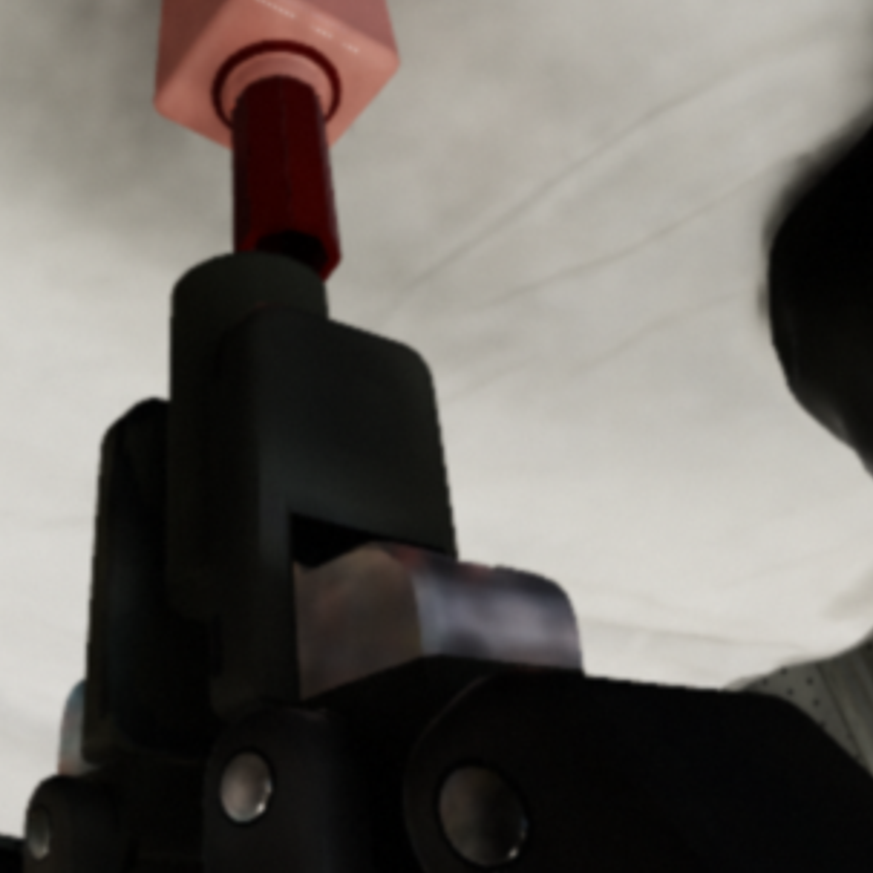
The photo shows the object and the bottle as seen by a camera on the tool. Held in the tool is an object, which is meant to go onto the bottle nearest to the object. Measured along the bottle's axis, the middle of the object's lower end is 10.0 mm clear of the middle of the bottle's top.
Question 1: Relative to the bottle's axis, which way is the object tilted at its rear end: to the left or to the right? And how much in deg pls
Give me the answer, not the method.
0°

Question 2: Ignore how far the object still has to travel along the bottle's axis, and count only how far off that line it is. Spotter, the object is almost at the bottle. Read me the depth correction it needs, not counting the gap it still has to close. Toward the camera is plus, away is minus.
-4 mm

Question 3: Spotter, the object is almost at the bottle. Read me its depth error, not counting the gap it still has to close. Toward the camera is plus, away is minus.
+4 mm

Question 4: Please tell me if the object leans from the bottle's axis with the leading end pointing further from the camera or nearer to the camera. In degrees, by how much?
5° nearer

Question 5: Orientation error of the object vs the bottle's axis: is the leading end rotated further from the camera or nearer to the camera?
Nearer

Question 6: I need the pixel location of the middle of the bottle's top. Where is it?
[287, 258]

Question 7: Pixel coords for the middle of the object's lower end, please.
[248, 299]

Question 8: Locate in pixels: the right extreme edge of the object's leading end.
[326, 294]

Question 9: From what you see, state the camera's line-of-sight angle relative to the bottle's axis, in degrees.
46

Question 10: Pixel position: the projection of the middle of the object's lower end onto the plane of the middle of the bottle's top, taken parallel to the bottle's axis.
[246, 235]

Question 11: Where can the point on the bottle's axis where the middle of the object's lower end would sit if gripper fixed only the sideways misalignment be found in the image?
[292, 322]

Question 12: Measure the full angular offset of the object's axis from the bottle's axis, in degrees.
5
